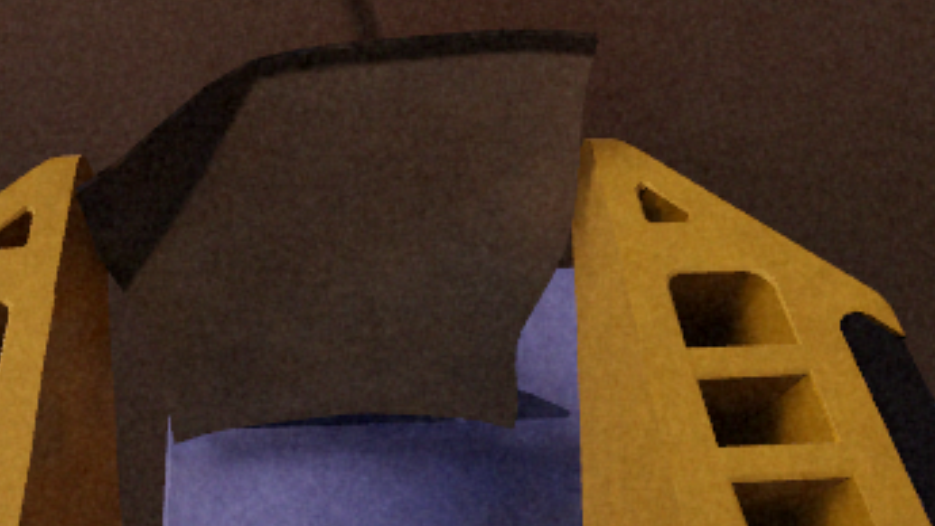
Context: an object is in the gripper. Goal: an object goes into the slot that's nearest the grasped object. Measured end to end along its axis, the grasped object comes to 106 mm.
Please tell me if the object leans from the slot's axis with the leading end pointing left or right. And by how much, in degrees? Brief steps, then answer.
Leading end at (344, 424)
50 mm back along its center line: (348, 294)
If it were straight, that would be at (352, 293)
The difference has a component of 4.4 px left
At about 7.43 px/mm, that's 4.4 / 7.43 = 0.6 mm
Its tail end leans asin(0.6 / 50) = 1° that way, so its leading end points right
Final answer: 1° right
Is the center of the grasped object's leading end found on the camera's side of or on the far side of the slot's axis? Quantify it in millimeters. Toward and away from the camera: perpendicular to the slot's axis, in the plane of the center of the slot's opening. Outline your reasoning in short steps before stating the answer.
Leading end at (344, 424), slot at (404, 404)
Gap along the axis ≈ 5.5 mm
Pushed straight in, it lands at (343, 435)
Its miss has a component of 38.5 px towards the camera
Scale that way ≈ 5.58 px/mm
Offset = 38.5 / 5.58 = 6.9 mm
Final answer: 6.9 mm to the camera's side
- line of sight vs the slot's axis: 21°
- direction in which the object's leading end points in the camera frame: [-0.03, 0.57, 0.82]
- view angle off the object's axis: 20°
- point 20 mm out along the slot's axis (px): (412, 359)
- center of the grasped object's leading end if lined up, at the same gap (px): (406, 392)
